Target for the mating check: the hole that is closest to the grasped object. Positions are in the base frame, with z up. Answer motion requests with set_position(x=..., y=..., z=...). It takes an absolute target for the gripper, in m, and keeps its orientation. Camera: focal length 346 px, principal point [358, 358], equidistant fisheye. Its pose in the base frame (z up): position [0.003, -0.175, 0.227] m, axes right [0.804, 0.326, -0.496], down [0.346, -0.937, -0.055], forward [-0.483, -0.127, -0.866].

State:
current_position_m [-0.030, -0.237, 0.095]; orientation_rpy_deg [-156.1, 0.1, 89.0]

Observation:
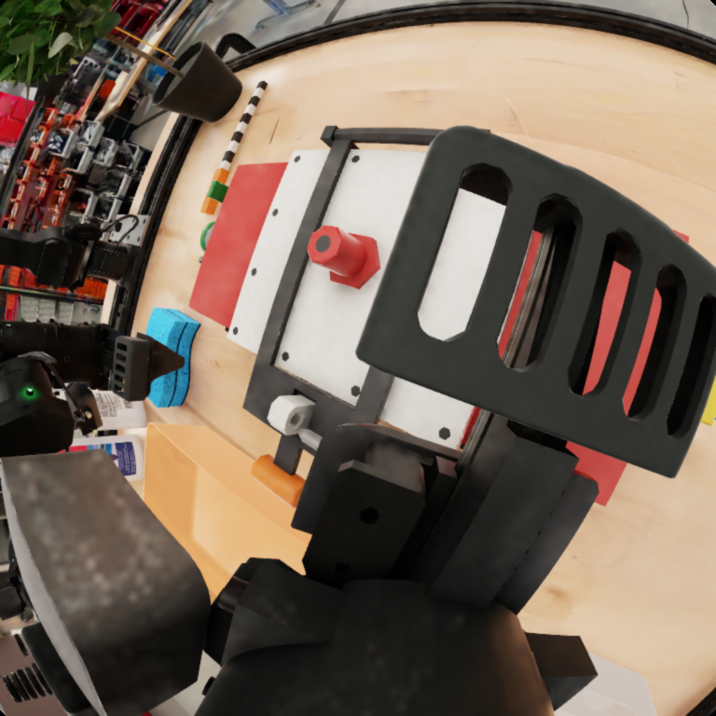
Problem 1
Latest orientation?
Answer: [-156.1, 0.1, 89.0]
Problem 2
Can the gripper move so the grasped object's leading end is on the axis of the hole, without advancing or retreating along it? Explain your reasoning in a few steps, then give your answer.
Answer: Now at [-0.030, -0.237, 0.095]
Move by [0.000, 0.003, -0.003]
x: -0.030 + 0.000 = -0.030
y: -0.237 + 0.003 = -0.234
z: 0.095 - 0.003 = 0.092
Answer: set_position(x=-0.030, y=-0.234, z=0.092)
